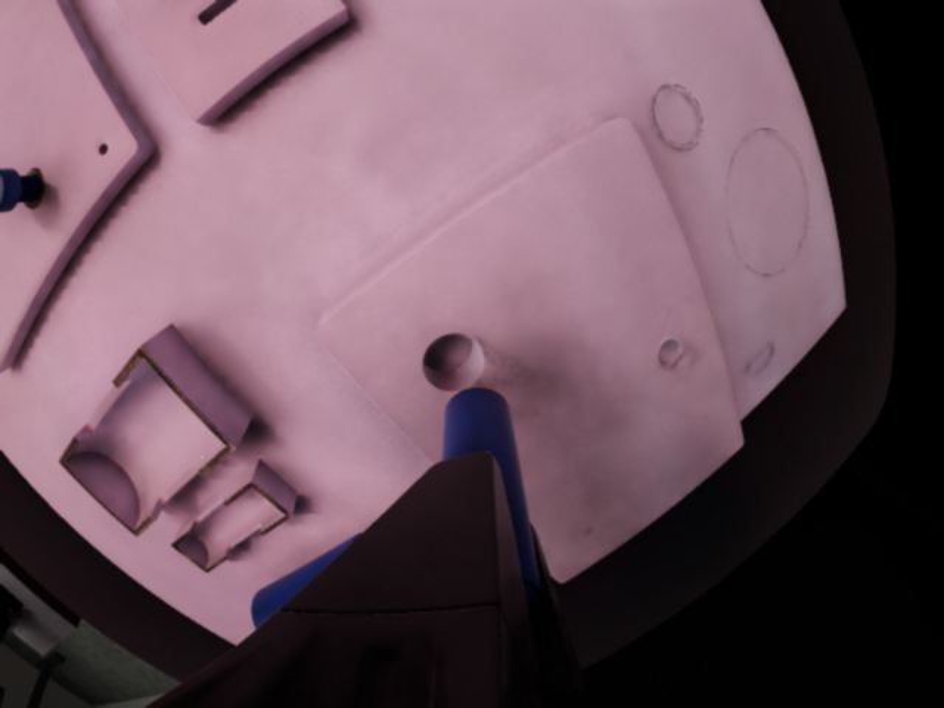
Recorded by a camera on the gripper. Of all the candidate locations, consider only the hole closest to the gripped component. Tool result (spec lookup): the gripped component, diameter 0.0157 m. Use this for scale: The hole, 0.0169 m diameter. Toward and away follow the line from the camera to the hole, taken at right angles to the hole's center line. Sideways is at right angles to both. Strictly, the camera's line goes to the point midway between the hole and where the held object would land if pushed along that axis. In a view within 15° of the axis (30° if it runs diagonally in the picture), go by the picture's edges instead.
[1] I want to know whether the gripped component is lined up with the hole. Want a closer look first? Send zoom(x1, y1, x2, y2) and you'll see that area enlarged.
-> zoom(390, 280, 570, 460)
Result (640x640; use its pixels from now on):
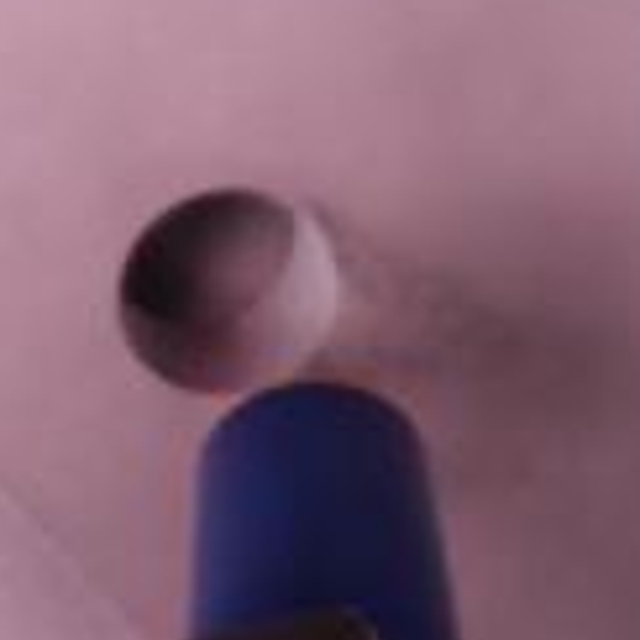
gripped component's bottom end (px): (313, 479)
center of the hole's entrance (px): (228, 295)
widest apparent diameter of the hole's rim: 219 px
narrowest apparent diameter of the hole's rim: 197 px
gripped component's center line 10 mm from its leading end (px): (319, 573)
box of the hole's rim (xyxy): [120, 190, 334, 394]
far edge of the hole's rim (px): (270, 383)
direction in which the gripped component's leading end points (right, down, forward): [-0.02, -0.45, 0.90]
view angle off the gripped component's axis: 35°
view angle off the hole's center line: 24°
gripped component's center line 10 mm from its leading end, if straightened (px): (351, 558)
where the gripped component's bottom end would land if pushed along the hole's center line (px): (252, 351)

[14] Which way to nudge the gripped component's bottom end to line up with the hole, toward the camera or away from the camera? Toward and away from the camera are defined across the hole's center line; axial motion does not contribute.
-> toward

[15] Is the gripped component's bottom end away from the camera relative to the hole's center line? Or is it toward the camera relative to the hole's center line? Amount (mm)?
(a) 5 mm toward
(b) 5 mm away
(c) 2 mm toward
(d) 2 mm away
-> b

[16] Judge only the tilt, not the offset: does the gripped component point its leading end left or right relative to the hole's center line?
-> right
